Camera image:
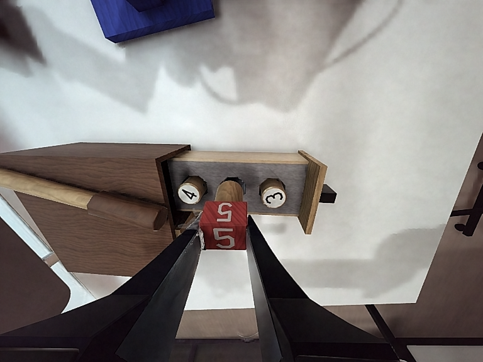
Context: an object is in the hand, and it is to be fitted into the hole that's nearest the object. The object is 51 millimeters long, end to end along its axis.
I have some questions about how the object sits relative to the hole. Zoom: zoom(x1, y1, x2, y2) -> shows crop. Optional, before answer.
zoom(170, 140, 290, 260)
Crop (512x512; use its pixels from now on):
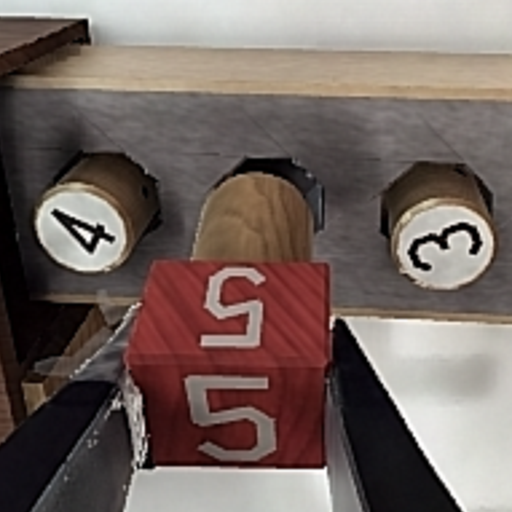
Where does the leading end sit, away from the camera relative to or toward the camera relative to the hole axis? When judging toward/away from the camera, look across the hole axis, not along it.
Toward
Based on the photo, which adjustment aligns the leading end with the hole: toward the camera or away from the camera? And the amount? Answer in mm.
Away, 11.9 mm
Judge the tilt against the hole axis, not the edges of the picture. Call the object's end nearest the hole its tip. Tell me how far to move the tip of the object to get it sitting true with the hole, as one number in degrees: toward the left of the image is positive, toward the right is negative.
-6.8°
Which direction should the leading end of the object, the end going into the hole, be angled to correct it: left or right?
right
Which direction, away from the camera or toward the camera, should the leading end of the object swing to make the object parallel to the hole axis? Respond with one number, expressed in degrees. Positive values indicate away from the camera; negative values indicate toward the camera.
12.4
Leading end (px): [258, 210]
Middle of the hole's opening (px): [269, 207]
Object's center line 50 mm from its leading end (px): [233, 415]
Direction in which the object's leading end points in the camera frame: [0.02, -0.60, 0.80]
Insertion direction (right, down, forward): [0.07, -0.39, 0.92]
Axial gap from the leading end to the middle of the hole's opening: 26.4 mm
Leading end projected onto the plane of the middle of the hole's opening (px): [273, 165]
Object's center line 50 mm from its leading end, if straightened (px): [210, 359]
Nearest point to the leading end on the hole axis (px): [255, 257]
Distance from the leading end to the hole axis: 12.1 mm
